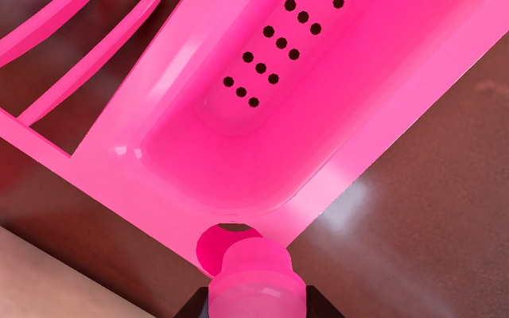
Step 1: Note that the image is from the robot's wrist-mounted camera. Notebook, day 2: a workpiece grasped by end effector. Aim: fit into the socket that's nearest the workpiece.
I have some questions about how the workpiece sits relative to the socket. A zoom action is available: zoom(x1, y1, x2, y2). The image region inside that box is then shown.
zoom(150, 78, 390, 318)
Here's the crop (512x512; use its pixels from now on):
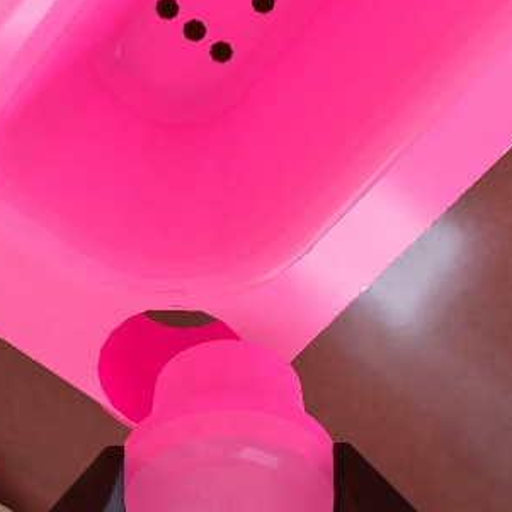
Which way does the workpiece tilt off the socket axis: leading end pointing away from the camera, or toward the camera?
Toward
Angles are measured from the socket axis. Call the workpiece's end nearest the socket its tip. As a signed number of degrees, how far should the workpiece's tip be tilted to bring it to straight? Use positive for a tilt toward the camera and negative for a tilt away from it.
-8.6°
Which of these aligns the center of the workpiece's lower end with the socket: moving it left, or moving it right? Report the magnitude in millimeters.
Left, 8.3 mm
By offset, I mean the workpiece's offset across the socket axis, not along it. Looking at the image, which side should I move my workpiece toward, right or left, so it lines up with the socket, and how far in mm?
Left, 8.3 mm
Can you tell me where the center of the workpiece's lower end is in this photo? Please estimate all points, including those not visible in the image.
(227, 395)
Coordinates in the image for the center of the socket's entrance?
(174, 371)
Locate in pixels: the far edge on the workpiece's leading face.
(224, 446)
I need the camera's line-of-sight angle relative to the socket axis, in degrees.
35.1°
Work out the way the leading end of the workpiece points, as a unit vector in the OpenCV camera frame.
[0.00, -0.50, 0.87]
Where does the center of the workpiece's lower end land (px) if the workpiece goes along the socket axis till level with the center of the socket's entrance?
(227, 372)
